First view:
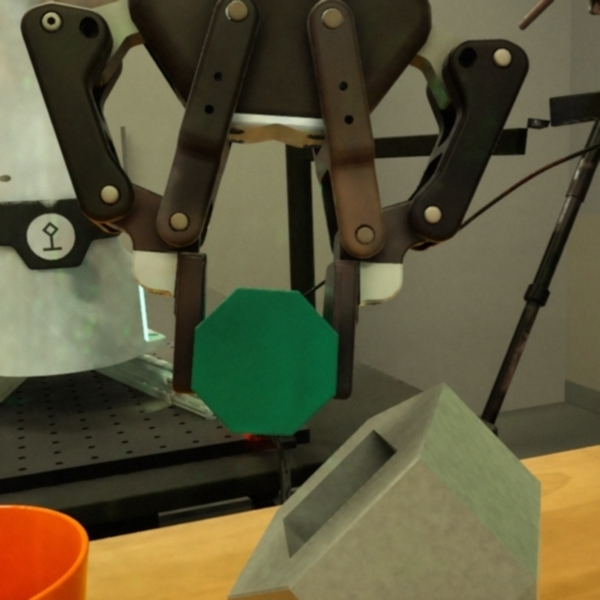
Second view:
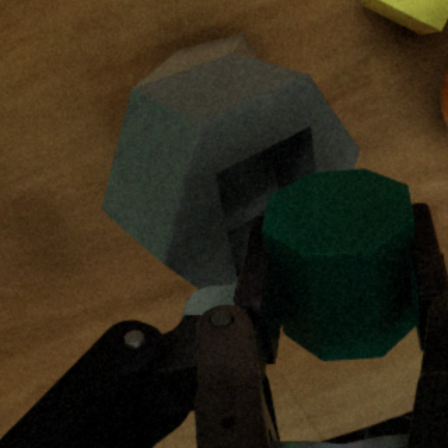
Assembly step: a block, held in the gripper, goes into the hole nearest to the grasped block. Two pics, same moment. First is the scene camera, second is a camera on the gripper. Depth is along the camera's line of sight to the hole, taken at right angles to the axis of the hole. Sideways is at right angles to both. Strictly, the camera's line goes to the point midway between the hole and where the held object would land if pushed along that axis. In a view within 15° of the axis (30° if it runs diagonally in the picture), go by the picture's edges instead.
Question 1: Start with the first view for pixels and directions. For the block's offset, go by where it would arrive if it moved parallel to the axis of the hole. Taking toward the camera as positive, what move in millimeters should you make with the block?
-3 mm
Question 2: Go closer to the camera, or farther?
Farther.
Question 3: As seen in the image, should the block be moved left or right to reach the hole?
Left
